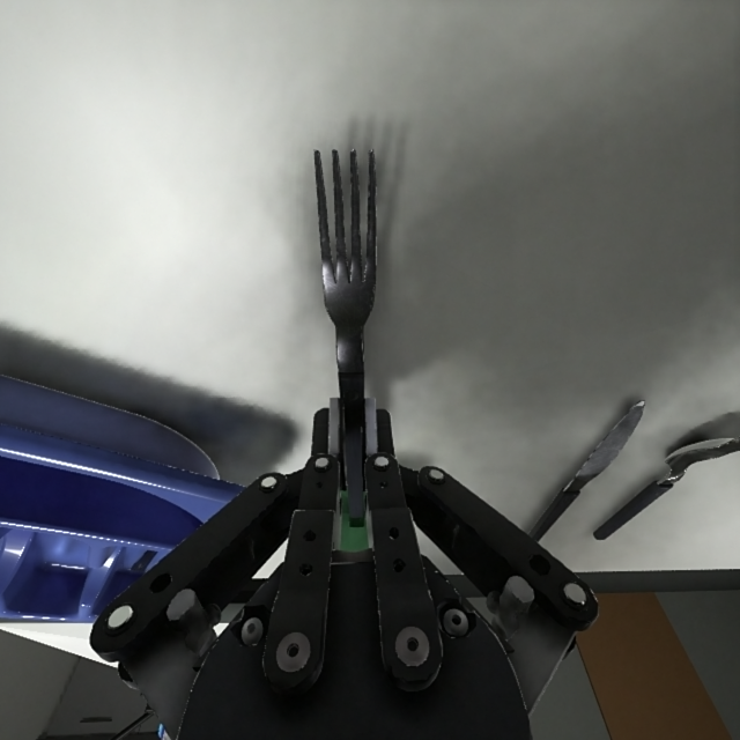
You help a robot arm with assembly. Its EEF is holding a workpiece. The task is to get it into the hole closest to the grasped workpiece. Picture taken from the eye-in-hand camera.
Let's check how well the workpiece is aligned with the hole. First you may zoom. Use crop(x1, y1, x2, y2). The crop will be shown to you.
crop(320, 440, 440, 560)
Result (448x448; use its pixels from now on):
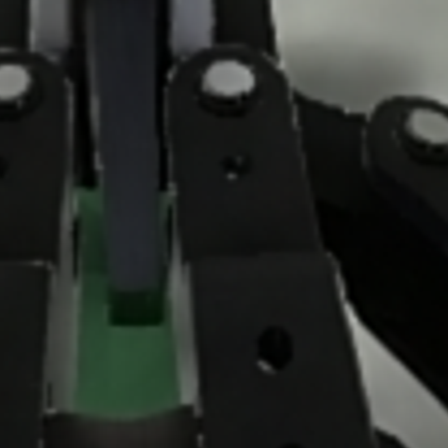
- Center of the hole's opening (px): [136, 299]
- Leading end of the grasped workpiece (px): [135, 274]
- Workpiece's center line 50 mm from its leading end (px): [128, 81]
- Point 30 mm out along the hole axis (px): [132, 216]
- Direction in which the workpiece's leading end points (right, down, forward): [0.00, 0.81, 0.59]
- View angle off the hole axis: 23 degrees
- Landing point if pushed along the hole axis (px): [136, 279]
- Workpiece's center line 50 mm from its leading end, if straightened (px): [129, 122]
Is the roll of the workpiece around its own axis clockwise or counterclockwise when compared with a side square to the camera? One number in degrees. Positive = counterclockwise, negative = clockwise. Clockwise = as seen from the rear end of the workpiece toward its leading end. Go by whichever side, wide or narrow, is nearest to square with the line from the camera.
-3
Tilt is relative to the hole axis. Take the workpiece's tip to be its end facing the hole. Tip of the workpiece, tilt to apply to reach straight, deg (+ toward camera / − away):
-8°
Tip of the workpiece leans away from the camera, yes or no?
No
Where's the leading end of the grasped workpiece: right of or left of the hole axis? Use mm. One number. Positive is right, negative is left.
0.2
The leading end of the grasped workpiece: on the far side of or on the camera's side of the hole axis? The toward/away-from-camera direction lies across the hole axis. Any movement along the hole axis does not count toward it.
Far side
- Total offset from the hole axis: 3.4 mm
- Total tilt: 8 degrees
